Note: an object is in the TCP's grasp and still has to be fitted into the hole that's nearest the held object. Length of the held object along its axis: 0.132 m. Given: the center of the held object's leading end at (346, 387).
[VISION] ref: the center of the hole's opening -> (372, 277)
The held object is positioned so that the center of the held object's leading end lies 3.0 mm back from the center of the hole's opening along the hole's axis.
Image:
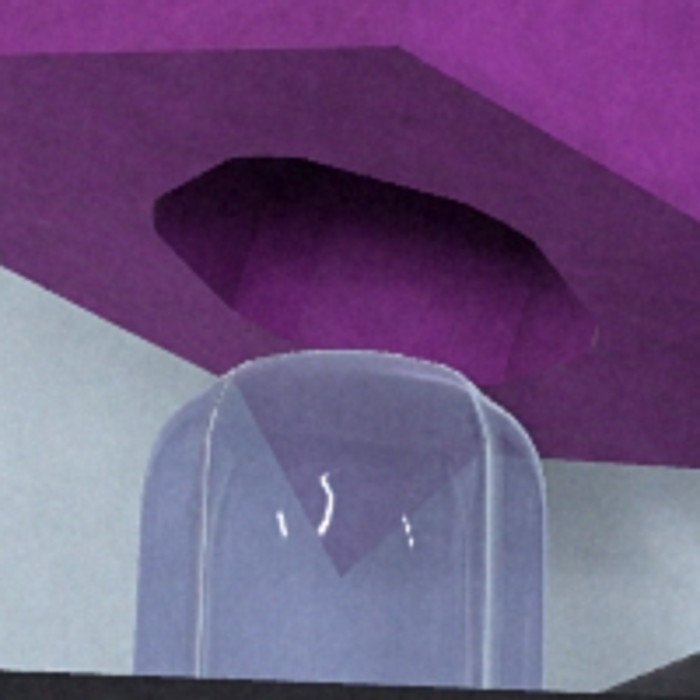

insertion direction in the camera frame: [0.28, -0.91, 0.30]
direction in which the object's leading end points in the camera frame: [0.03, -0.94, 0.34]
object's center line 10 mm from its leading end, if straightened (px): (286, 581)
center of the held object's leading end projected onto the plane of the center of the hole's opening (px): (363, 332)

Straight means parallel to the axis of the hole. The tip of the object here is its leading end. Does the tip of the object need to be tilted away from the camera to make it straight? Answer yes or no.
no

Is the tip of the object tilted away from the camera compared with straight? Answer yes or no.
yes

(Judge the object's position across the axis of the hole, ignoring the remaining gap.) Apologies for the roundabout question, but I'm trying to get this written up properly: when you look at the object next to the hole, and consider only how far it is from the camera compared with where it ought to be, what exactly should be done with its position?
Move it closer to the camera

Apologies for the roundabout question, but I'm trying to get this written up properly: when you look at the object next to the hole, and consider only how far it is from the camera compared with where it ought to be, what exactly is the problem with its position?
It's too far from the camera

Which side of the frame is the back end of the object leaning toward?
Right
